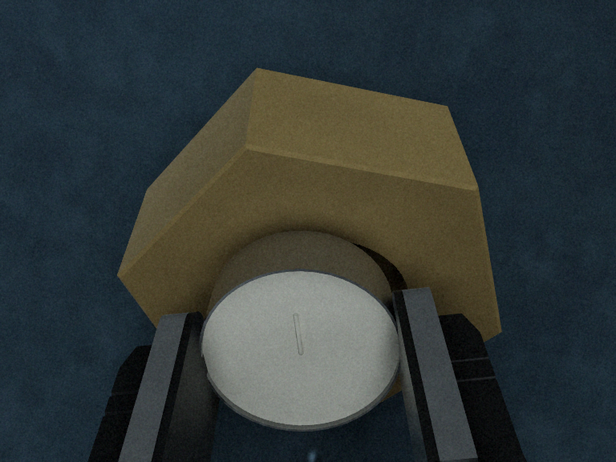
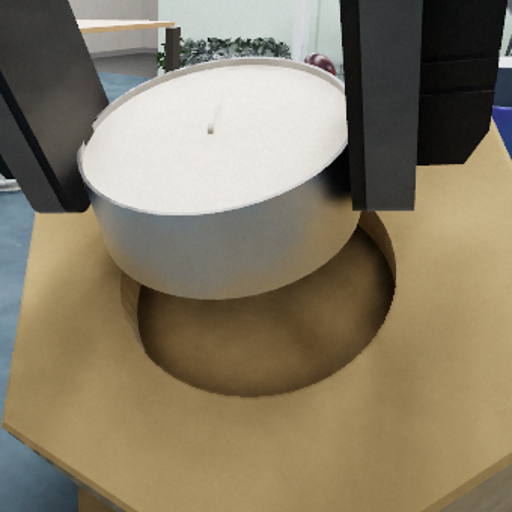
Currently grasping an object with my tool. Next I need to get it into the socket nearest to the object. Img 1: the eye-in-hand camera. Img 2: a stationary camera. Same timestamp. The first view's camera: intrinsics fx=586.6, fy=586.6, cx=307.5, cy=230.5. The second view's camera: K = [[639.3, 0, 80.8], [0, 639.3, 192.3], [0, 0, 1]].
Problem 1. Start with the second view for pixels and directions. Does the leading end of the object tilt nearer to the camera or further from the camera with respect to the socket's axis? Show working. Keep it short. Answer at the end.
Leading end at (225, 207)
10 mm back along its center line: (214, 154)
If it were straight, that would be at (210, 165)
The difference has a component of 10.7 px further from the camera
At about 5.18 px/mm, that's 10.7 / 5.18 = 2.1 mm
Its tail end leans asin(2.1 / 10) = 12° that way, so its leading end points nearer to the camera
So: Nearer
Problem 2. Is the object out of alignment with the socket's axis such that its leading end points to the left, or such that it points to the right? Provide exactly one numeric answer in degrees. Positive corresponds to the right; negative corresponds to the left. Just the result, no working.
-6
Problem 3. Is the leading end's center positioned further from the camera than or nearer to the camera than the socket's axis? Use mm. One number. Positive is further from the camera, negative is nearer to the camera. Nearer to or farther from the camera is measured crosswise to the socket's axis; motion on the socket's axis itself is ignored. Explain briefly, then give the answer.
The second view: leading end at (225, 207), socket at (247, 266)
The first view: leading end at (302, 310), socket at (318, 306)
Let g be the gap along the axis, d the offset away from the second view's camera, and s the offset to the right in the second view
s ≈ -0.2 mm
In the second view it looks 9.4 mm out along the axis: 0.55 g + 0.84 d = 9.4
In the first view it looks 0.7 mm out along the axis: 0.74 g - 0.6 d - 0.32 s = 0.7
Solving: g = 6.5 mm, d = 6.9 mm
So: 6.9
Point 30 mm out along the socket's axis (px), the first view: (321, 427)
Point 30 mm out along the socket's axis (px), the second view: (201, 133)
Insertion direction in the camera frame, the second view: [0.37, 0.61, 0.71]
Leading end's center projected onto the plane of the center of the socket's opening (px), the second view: (233, 231)
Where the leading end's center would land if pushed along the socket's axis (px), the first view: (302, 288)
